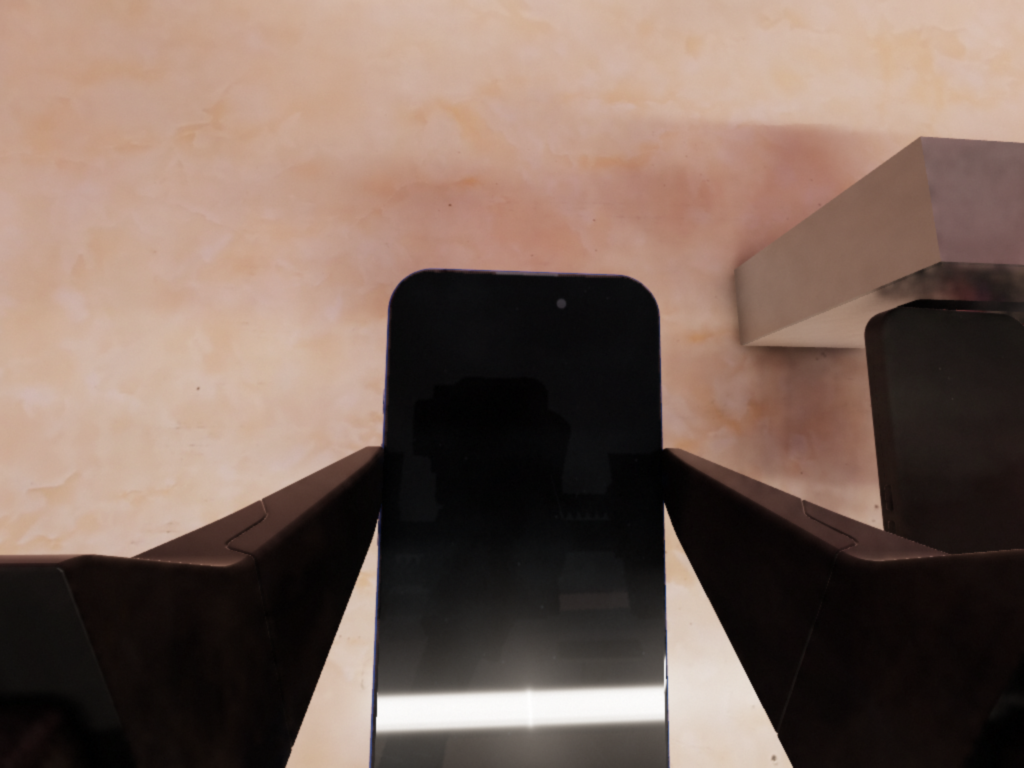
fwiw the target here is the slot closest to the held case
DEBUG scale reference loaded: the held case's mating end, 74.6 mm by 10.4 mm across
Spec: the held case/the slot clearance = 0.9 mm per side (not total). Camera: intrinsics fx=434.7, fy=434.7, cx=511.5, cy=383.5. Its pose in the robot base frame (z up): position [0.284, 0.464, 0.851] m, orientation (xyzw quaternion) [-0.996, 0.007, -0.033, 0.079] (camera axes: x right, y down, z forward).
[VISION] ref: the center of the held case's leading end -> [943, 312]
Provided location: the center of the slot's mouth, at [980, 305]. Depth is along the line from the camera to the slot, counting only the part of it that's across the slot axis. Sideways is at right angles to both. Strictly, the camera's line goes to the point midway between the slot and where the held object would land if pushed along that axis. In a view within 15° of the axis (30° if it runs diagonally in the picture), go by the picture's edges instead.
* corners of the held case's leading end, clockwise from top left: [873, 312], [894, 304], [1015, 313], [988, 319]
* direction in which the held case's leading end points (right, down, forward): [0.03, -0.99, 0.15]
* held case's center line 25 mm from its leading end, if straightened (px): [952, 366]
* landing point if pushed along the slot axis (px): [942, 302]
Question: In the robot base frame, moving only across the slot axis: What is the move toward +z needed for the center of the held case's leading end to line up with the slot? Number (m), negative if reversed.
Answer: -0.0033
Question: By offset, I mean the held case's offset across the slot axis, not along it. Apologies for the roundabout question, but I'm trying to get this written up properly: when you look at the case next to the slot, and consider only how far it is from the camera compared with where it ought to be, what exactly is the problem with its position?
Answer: It's too close to the camera
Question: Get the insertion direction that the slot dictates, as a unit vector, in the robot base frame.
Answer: [0.02, 1.00, 0.00]
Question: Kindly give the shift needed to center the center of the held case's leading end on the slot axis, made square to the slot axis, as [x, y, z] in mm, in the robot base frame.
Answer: [23.2, -0.5, -3.3]
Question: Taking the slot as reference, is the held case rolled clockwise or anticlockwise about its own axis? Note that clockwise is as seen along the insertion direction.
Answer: clockwise
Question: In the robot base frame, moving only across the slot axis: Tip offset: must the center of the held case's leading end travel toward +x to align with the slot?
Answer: yes
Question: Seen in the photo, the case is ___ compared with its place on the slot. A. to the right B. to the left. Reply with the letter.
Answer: B
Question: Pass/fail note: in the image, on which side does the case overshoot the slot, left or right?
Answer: Left
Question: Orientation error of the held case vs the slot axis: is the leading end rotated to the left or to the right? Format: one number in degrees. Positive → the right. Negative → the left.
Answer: +1.2
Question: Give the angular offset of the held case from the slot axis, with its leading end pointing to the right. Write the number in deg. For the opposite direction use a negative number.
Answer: +1.2
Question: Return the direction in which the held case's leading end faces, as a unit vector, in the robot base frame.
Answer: [0.05, 1.00, 0.01]
